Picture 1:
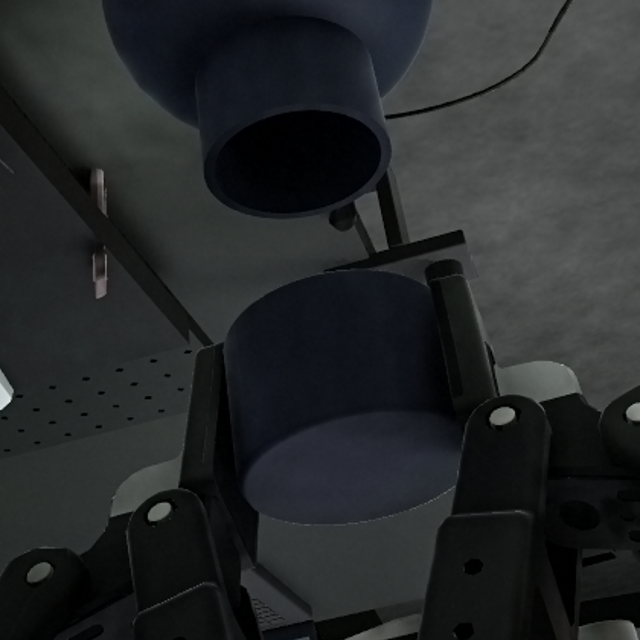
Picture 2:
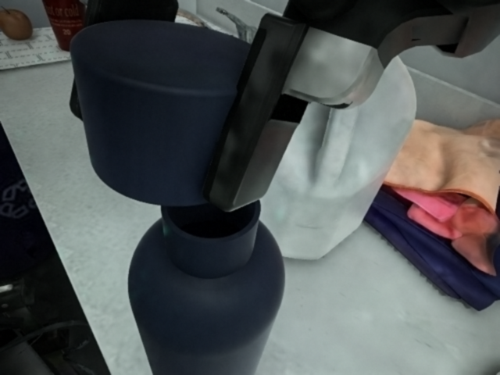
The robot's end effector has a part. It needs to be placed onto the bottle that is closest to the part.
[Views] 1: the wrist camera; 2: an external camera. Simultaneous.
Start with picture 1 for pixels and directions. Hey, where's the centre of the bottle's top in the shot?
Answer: [298, 164]

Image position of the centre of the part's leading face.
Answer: [335, 334]

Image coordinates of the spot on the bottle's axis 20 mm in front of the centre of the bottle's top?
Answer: [312, 252]

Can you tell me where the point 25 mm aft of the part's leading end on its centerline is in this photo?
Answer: [358, 456]

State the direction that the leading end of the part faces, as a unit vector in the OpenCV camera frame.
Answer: [-0.16, -0.74, 0.65]

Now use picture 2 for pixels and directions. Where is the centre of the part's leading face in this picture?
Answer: [176, 154]

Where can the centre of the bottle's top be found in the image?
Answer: [211, 203]

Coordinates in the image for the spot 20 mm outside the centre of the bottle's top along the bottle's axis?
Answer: [213, 160]

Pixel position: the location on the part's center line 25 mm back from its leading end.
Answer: [179, 62]

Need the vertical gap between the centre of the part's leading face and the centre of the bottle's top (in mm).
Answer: 29.7 mm

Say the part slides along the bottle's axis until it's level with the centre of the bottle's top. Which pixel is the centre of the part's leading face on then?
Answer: [181, 224]

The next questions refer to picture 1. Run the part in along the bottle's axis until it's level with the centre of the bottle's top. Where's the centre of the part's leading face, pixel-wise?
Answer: [313, 205]

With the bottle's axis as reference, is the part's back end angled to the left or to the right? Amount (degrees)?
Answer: Right, 1°

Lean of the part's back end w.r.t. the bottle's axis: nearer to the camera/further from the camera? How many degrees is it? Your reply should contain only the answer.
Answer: Nearer, 5°

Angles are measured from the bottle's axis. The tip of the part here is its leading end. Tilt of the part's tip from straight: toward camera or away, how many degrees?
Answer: Away, 5°

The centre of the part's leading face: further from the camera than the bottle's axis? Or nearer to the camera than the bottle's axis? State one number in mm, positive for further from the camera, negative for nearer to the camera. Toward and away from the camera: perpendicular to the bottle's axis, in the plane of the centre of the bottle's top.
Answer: +14.5

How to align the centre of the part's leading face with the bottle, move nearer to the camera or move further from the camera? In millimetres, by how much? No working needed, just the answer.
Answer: Nearer, 14.5 mm

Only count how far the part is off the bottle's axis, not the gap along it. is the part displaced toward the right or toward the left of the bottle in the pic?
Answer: toward the right

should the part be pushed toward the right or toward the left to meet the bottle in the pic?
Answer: toward the left

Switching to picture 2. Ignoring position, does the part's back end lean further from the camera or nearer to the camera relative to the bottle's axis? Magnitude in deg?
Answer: Further, 2°

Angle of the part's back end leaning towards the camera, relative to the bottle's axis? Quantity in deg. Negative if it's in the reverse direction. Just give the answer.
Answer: -2
